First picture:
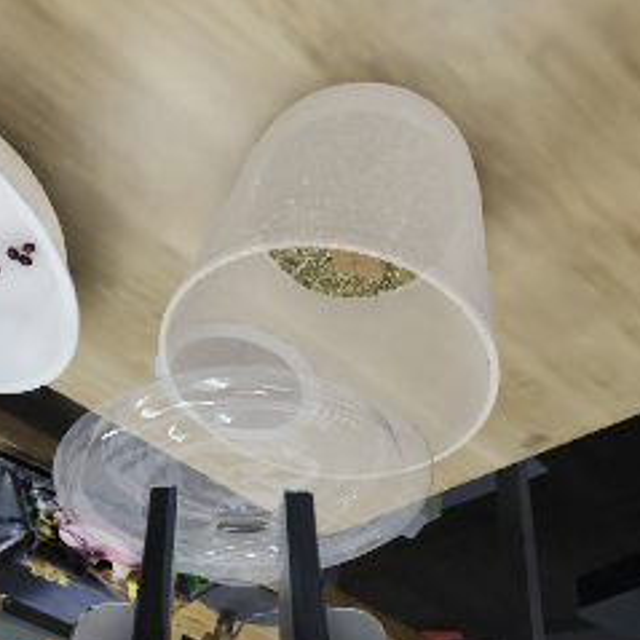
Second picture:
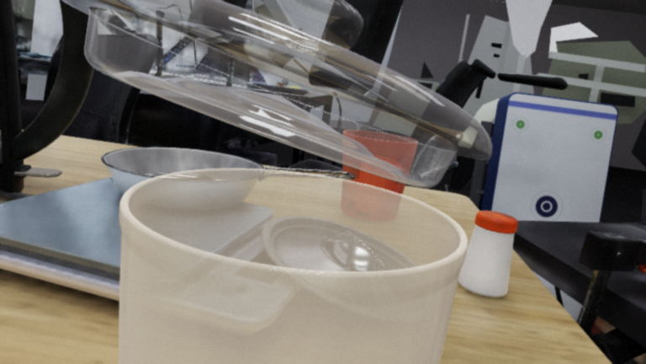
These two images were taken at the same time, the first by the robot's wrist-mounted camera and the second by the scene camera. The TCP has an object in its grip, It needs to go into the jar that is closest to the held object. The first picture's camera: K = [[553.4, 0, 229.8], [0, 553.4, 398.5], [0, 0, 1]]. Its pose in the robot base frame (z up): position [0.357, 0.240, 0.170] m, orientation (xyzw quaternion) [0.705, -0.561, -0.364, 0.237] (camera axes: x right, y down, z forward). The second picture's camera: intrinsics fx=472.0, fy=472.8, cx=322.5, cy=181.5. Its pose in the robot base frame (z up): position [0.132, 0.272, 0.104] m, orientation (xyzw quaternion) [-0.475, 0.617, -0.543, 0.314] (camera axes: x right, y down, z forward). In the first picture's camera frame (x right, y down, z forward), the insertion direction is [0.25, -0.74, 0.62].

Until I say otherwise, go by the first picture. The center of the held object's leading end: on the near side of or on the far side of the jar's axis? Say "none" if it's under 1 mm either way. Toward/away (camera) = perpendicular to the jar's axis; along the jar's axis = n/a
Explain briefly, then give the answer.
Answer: The first picture: leading end at (242, 459), jar at (316, 384)
The second picture: leading end at (268, 130), jar at (299, 205)
Let g be the gap along the axis, d the offset away from the first picture's camera, and s the offset to the right in the first picture
s ≈ -14.1 mm
In the first picture it looks 23.0 mm out along the axis: 0.74 g + 0.67 d + 0.04 s = 23.0
In the second picture it looks 15.8 mm out along the axis: 0.96 g - 0.25 d + 0.1 s = 15.8
Solving: g = 21.0 mm, d = 11.9 mm
Answer: far side
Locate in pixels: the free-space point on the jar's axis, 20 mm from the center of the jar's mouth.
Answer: (303, 444)
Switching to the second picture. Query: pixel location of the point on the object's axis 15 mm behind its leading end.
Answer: (291, 65)
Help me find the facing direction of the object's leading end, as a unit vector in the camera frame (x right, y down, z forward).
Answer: [-0.34, 0.93, 0.10]
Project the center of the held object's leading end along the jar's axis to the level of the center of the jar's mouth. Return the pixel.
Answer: (259, 219)
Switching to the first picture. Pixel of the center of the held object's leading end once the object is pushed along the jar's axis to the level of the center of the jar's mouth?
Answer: (259, 400)
